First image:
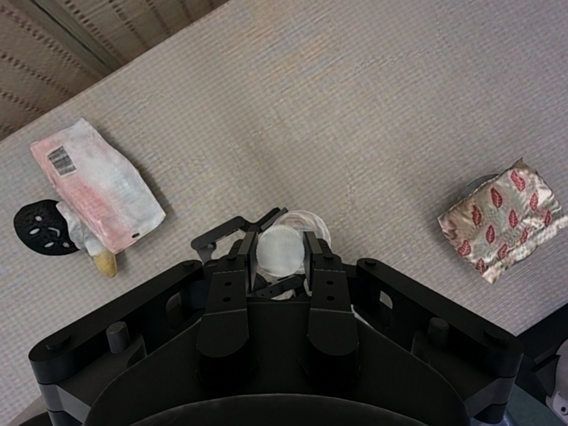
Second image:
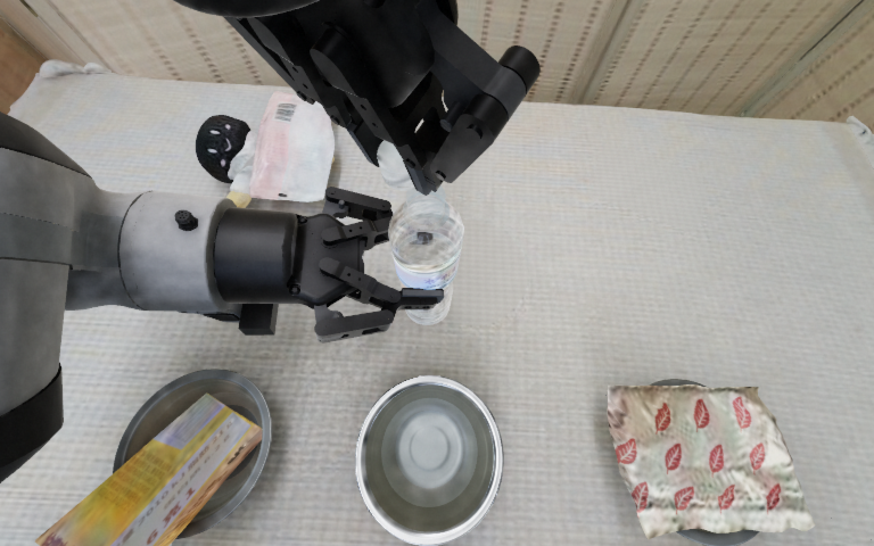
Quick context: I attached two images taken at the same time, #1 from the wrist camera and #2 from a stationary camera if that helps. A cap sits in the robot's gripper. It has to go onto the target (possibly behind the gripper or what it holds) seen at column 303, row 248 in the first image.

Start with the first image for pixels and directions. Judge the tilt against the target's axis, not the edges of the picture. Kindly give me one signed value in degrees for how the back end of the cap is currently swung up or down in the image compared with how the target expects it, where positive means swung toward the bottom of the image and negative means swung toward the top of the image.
+6°
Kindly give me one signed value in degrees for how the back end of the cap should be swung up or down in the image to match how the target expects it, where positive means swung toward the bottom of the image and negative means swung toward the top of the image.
-6°
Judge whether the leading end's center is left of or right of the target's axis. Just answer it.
Left
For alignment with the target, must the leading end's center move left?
No
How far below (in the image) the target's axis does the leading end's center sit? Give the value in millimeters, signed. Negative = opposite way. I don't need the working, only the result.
-2
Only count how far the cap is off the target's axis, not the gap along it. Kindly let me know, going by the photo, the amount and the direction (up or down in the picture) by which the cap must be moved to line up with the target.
Down, 2 mm
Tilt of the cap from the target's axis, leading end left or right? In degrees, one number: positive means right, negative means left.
+1
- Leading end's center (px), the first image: (280, 247)
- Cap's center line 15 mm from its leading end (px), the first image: (280, 253)
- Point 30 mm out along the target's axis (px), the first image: (308, 255)
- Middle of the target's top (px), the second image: (426, 195)
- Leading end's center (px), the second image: (406, 169)
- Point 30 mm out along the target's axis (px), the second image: (425, 161)
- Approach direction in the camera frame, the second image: [-0.03, 0.40, 0.92]
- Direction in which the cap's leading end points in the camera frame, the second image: [0.05, 0.34, 0.94]
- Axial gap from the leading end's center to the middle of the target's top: 10 mm
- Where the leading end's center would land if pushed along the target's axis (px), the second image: (407, 180)
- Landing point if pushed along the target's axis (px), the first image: (280, 245)
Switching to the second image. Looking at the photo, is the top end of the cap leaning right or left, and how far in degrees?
Left, 4°
